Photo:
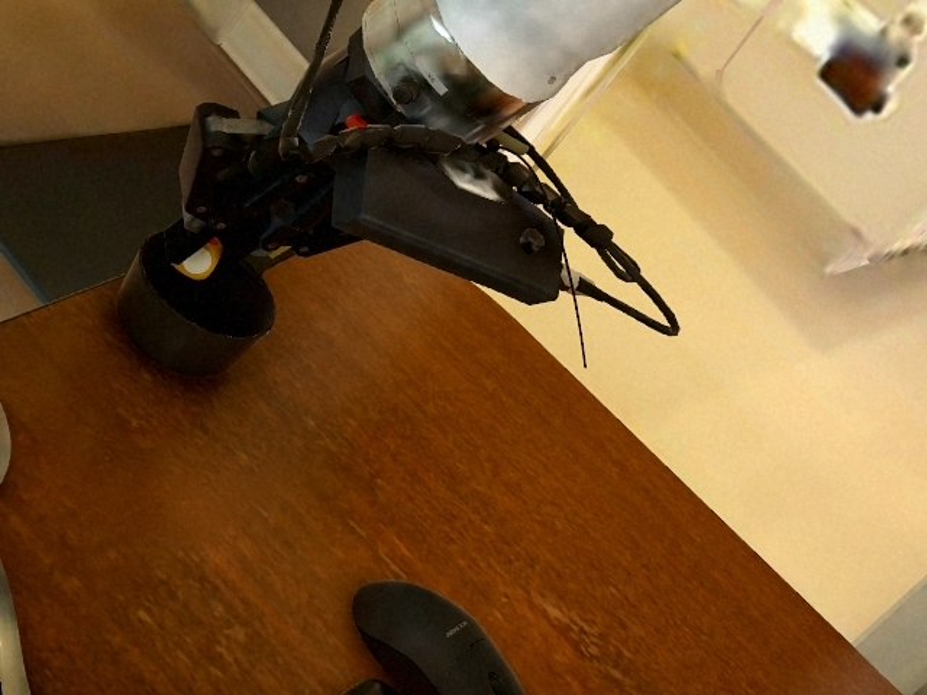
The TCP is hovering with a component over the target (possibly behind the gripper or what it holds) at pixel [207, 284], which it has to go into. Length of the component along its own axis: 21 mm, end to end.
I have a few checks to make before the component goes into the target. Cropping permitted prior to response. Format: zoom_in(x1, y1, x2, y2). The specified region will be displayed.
zoom_in(0, 120, 330, 450)
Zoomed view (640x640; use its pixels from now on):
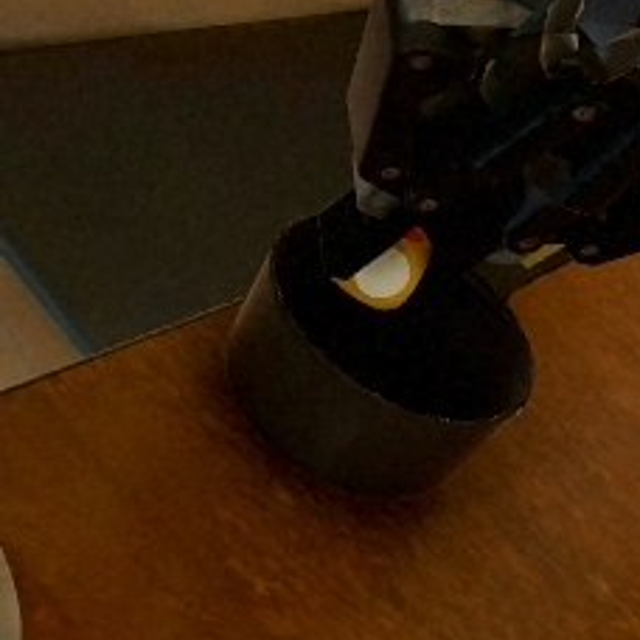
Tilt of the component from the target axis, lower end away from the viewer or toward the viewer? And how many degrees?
Toward, 14 degrees
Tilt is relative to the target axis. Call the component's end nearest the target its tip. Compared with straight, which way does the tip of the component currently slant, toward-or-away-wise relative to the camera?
Toward the camera
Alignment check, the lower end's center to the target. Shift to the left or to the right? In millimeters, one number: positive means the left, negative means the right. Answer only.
-14
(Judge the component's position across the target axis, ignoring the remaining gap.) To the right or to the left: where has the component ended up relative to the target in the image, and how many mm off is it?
To the left, 14 mm
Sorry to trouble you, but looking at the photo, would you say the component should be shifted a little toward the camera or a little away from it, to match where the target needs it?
away
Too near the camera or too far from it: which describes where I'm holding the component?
Too near the camera.
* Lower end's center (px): [359, 288]
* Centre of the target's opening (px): [402, 318]
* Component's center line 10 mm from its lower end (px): [378, 259]
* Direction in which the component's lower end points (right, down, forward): [-0.56, 0.78, 0.27]
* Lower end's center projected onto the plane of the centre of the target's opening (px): [355, 294]
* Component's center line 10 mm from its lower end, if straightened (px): [377, 263]
